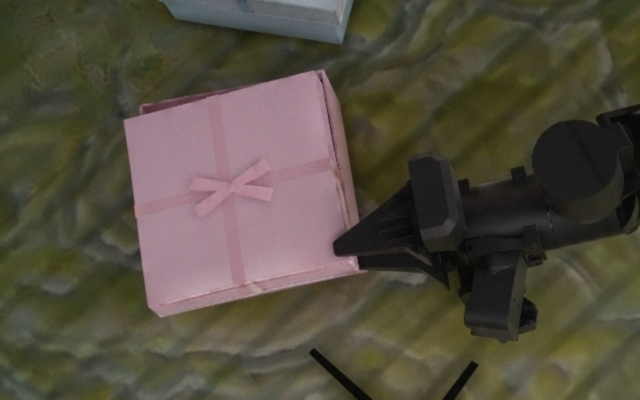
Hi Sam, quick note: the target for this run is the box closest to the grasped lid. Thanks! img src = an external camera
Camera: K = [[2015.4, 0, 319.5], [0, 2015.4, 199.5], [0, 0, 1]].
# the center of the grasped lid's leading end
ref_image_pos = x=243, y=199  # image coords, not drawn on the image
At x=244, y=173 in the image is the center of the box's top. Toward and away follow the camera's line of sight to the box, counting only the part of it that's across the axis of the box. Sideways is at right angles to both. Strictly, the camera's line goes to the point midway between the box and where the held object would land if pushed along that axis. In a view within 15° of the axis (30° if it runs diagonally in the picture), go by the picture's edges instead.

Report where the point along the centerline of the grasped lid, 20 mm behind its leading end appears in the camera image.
x=236, y=191
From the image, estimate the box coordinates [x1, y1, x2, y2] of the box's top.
[138, 65, 354, 283]
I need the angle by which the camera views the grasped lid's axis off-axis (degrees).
24
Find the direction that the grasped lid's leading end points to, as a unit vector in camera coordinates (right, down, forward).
[0.23, 0.31, 0.92]
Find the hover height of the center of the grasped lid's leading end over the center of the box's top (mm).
10.6
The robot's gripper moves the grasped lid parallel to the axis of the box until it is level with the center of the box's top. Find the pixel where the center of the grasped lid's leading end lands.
x=246, y=204
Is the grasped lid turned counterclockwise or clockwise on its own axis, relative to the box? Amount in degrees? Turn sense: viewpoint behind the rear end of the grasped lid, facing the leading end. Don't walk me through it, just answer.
1 degree counterclockwise
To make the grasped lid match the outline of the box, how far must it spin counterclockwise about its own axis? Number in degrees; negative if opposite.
-1
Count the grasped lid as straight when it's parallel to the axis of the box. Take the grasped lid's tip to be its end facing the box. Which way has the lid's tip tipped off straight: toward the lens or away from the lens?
Toward the lens, by 2°.
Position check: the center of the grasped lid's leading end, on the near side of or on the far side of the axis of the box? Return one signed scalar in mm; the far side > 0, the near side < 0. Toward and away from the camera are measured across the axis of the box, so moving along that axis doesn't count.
-22.3
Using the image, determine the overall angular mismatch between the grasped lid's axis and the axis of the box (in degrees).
4
